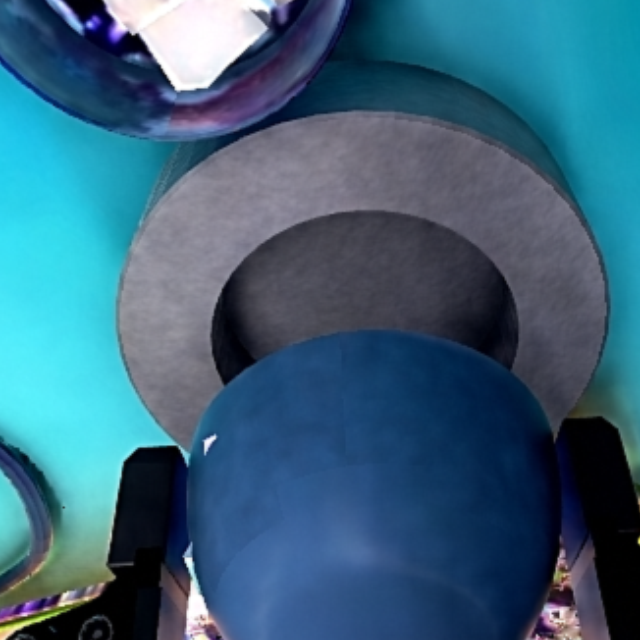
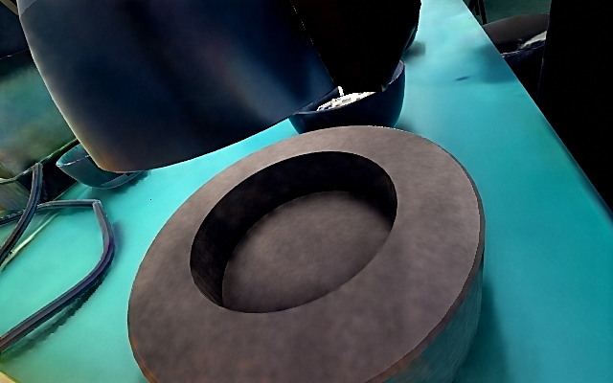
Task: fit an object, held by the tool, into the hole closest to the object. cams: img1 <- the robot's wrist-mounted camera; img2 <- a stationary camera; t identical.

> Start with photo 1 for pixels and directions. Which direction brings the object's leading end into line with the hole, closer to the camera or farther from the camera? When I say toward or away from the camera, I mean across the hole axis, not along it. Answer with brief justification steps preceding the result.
Photo 1: leading end at (373, 475), hole at (366, 346)
Photo 2: leading end at (232, 92), hole at (287, 211)
Let g be the gap along the axis, d the offset away from photo 1's camera, and s the offset to the right in photo 1
s ≈ 0.1 mm
In photo 1 it looks 22.1 mm out along the axis: 0.61 g + 0.79 d = 22.1
In photo 2 it looks 30.1 mm out along the axis: 0.79 g - 0.33 d - 0.51 s = 30.1
Solving: g = 37.7 mm, d = -1.1 mm
So: farther

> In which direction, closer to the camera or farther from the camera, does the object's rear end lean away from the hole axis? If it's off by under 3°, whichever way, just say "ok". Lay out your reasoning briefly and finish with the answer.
If it were straight, the object would be seen about 47° from end-on
It's seen about 46° from end-on
Its rear end leans 47 - 46 = 1° closer to the camera, so its leading end points farther from the camera
So: ok

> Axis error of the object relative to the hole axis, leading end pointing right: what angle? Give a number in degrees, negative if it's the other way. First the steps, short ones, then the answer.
Leading end at (373, 475)
30 mm back along its center line: (380, 630)
If it were straight, that would be at (381, 633)
The difference has a component of 0.9 px left
At about 7.1 px/mm, that's 0.9 / 7.1 = 0.1 mm
Its rear end leans asin(0.1 / 30) = 0° that way
So: 0

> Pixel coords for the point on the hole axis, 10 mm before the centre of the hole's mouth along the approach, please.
(367, 377)

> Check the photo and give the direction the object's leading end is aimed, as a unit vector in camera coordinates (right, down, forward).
[-0.04, -0.58, 0.81]

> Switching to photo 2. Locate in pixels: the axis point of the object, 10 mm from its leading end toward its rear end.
(210, 46)

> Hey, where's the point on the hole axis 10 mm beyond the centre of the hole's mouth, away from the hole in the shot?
(274, 186)

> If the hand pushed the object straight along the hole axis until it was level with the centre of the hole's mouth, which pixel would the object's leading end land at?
(290, 209)

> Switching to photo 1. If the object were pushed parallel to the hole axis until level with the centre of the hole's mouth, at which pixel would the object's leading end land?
(366, 341)
